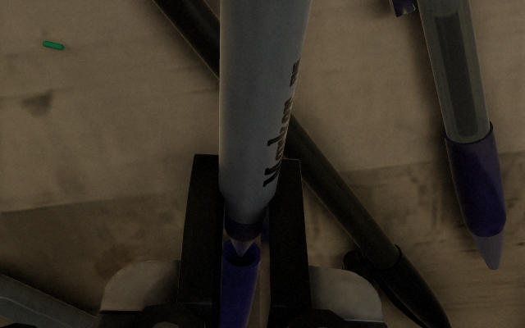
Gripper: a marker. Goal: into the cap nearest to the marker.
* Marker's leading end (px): (240, 255)
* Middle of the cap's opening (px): (240, 253)
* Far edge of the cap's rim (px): (242, 240)
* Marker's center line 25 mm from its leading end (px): (244, 213)
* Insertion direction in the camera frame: [-0.11, 0.73, 0.67]
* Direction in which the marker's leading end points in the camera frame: [-0.07, 0.50, 0.86]
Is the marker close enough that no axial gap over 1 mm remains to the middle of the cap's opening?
No
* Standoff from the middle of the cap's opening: 11.6 mm
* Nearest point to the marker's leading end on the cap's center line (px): (243, 226)
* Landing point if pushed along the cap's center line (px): (237, 282)
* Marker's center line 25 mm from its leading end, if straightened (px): (249, 186)
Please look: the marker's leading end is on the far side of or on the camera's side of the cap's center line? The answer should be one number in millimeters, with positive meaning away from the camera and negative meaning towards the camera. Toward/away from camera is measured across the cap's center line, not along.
-9.7
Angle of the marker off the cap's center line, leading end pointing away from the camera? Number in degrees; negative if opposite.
17
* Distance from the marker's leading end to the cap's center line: 9.7 mm
